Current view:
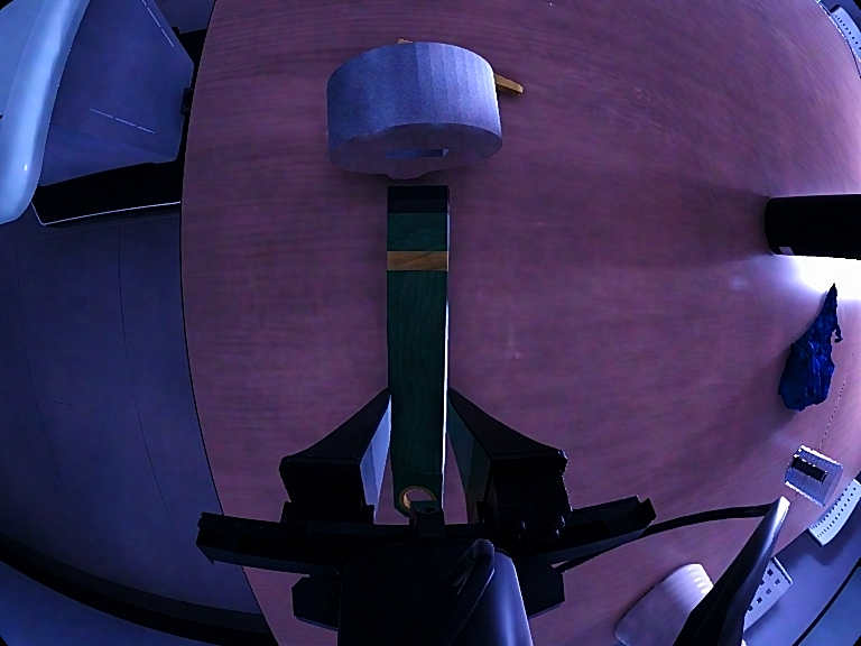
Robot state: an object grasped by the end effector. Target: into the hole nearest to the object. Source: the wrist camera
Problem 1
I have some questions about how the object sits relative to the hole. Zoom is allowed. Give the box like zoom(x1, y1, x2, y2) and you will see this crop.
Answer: zoom(260, 130, 590, 460)
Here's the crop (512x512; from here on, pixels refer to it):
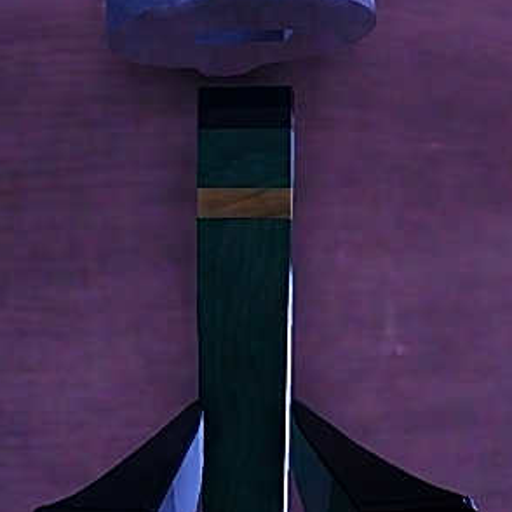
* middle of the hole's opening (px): (242, 37)
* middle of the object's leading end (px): (246, 89)
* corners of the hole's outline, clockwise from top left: (196, 34), (294, 29), (285, 41), (194, 46)
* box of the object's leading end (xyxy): [197, 85, 294, 93]
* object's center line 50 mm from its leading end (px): (245, 251)
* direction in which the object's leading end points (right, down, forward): [0.01, -0.98, -0.19]
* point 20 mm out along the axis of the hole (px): (248, 99)
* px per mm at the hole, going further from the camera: 0.9
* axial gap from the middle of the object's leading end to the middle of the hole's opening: 17 mm
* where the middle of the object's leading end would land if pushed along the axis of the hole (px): (242, 37)

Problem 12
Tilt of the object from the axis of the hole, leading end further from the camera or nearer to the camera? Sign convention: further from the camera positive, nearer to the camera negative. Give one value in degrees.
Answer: -0.2

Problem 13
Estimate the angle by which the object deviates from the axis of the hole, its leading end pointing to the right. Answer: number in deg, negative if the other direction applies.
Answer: 5.6

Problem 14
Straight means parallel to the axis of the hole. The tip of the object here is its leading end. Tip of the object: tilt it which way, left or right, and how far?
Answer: 5.6° to the left

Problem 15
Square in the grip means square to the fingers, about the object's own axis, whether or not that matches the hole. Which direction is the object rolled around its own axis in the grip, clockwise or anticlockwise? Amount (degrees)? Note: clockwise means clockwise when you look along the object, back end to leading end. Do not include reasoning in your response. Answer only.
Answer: anticlockwise, 10.9 degrees

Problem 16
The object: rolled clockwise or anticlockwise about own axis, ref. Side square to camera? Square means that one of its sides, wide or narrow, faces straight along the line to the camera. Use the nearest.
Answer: anticlockwise

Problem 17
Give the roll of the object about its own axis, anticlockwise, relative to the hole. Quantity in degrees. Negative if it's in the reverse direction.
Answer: 15.9

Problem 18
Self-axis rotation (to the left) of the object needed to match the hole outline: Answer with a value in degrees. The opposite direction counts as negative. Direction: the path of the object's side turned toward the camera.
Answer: -15.9
